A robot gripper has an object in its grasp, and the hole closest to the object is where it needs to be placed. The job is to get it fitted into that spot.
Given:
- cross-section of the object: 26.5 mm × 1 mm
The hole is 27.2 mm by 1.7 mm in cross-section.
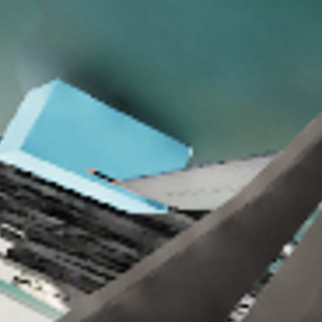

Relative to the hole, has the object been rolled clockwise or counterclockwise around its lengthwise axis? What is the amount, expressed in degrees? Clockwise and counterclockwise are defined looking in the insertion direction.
Clockwise, 1 degree
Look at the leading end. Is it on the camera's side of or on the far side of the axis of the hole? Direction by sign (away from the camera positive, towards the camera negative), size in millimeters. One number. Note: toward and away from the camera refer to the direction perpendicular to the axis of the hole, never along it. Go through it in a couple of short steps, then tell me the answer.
Leading end at (145,195), hole at (120,183)
Gap along the axis ≈ 40.9 mm
Pushed straight in, it lands at (102,196)
Its miss has a component of 17.3 px towards the camera
Scale that way ≈ 2.2 px/mm
Offset = 17.3 / 2.2 = 7.9 mm
Answer: -7.9
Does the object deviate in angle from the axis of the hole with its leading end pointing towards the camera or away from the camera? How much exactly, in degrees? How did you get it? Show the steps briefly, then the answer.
Leading end at (145,195)
50 mm back along its center line: (190,191)
If it were straight, that would be at (215,194)
The difference has a component of 24.0 px towards the camera
At about 2.69 px/mm, that's 24.0 / 2.69 = 8.9 mm
Its back end leans asin(8.9 / 50) = 10° that way, so its leading end points away from the camera
Answer: Away, 10 degrees
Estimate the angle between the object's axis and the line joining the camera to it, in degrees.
16 degrees
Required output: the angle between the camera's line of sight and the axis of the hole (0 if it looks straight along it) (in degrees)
24 degrees
